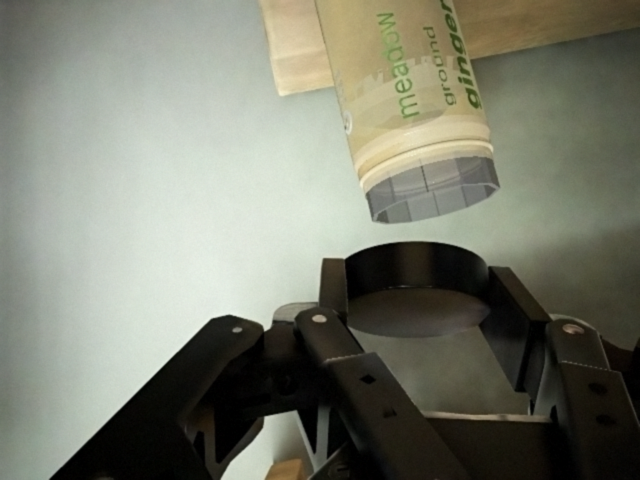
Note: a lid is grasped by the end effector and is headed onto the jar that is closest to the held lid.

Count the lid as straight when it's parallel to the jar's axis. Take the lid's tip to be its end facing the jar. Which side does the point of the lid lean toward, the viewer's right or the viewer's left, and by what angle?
The viewer's right, 9°

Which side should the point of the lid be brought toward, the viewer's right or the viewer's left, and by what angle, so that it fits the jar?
The viewer's left, 9°

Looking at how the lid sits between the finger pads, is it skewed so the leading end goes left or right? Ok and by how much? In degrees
0°

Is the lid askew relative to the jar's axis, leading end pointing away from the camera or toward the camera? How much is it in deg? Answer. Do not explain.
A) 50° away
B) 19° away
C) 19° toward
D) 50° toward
B

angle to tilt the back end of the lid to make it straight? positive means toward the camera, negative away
-19°

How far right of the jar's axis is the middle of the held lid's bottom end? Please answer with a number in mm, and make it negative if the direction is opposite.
-13.0

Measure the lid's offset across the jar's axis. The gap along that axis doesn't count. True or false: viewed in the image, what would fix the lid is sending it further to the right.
True
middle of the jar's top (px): [434, 205]
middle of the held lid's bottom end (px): [410, 274]
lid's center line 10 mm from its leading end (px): [411, 303]
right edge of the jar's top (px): [499, 189]
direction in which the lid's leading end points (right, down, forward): [0.04, -0.89, 0.46]
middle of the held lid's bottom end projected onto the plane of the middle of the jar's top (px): [395, 214]
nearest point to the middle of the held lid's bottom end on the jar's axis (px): [449, 266]
